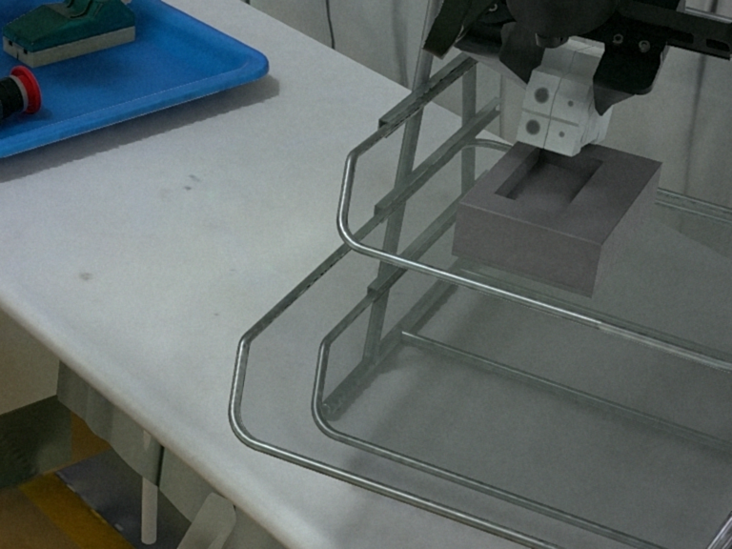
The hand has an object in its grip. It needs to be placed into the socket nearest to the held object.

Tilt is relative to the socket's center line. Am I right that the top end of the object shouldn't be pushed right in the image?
Yes

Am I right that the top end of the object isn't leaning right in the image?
No

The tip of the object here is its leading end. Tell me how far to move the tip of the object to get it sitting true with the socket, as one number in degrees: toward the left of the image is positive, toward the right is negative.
-3°

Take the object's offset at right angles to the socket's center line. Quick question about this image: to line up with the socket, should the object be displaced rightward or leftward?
It should be displaced leftward.

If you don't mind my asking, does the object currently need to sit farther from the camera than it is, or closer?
closer

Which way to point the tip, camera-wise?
Away from the camera.
